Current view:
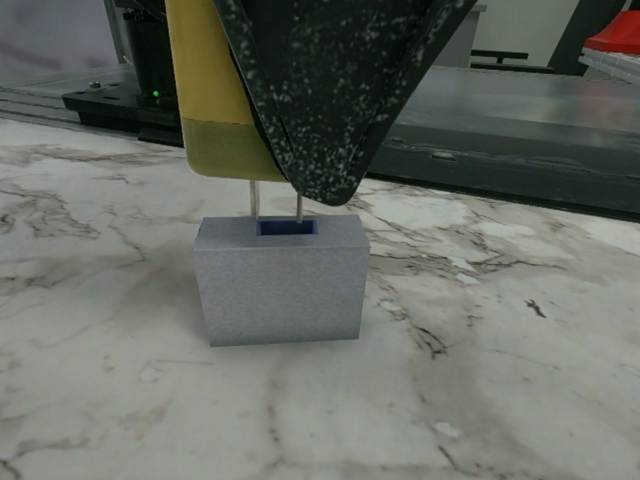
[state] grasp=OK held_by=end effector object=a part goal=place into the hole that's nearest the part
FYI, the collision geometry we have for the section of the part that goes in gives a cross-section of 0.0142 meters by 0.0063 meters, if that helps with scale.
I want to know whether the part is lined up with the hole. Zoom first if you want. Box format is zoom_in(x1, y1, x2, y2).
zoom_in(220, 130, 370, 280)
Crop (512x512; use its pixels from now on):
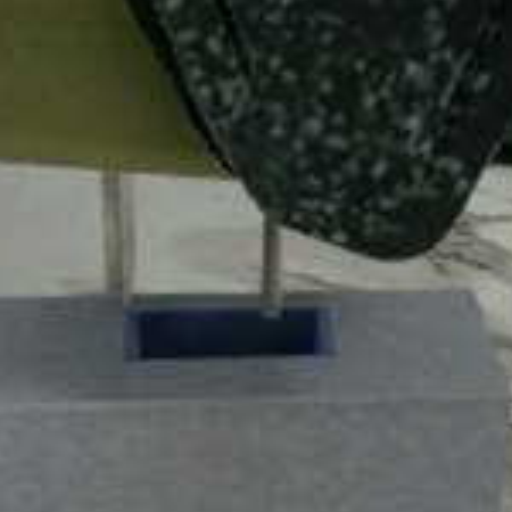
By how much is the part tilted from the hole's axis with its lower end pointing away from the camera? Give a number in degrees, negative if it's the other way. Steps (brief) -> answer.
If it were straight, the part would be seen about 60° from end-on
It's seen about 61° from end-on
Its top leans 61 - 60 = 1° away from the camera, so its lower end points towards the camera
Final answer: -1
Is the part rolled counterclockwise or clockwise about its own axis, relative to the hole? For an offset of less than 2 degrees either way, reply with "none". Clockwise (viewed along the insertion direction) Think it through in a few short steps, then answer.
Across its lower end, its midline runs from [113, 297] to [280, 310]
Matched to the hole, that would run from [111, 303] to [280, 305]
So it's rolled about 8° clockwise
Final answer: Clockwise
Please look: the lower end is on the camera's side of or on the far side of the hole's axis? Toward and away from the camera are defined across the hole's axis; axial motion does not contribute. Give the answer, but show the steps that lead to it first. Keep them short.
Lower end at [196, 304], hole at [228, 333]
Gap along the axis ≈ 1.6 mm
Pushed straight in, it lands at [197, 320]
Its miss has a component of 14.1 px away from the camera
Scale that way ≈ 6.03 px/mm
Offset = 14.1 / 6.03 = 2.3 mm
Final answer: Far side
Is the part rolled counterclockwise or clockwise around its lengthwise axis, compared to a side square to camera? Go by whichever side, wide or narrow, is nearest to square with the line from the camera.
Clockwise
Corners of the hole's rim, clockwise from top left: [137, 312], [316, 309], [323, 354], [133, 359]
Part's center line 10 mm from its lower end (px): [197, 194]
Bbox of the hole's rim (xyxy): [133, 309, 323, 359]
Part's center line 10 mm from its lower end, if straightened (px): [192, 195]
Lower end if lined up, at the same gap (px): [228, 317]
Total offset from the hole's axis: 3.5 mm
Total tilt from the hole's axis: 2 degrees
